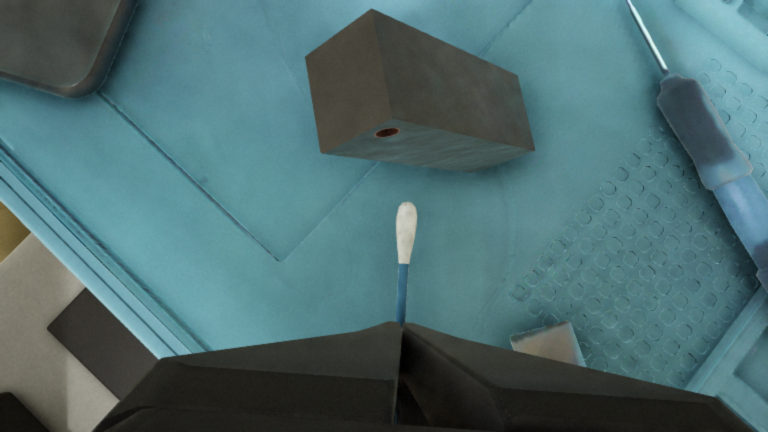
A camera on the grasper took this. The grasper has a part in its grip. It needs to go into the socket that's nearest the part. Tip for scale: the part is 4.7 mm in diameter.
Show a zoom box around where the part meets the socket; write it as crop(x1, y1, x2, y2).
crop(300, 120, 590, 410)
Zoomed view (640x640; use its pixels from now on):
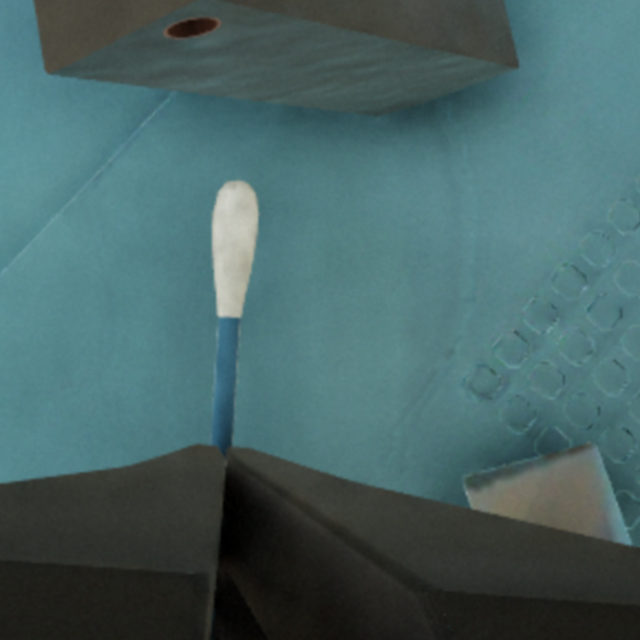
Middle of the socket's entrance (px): (192, 28)
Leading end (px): (237, 180)
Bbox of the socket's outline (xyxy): [166, 18, 217, 37]
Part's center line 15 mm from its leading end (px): (228, 322)
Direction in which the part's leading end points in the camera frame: [0.07, -0.98, 0.17]
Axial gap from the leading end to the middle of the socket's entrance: 16.7 mm
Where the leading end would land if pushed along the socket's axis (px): (209, 31)
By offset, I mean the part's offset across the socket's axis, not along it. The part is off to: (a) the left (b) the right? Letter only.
b
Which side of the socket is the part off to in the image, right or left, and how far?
Right, 1.7 mm
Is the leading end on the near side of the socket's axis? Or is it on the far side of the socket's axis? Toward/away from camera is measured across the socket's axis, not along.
Far side
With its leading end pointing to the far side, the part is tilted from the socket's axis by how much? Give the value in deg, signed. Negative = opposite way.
+2
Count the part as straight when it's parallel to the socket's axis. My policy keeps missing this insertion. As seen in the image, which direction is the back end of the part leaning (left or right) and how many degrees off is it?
Left, 14 degrees
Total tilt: 14°
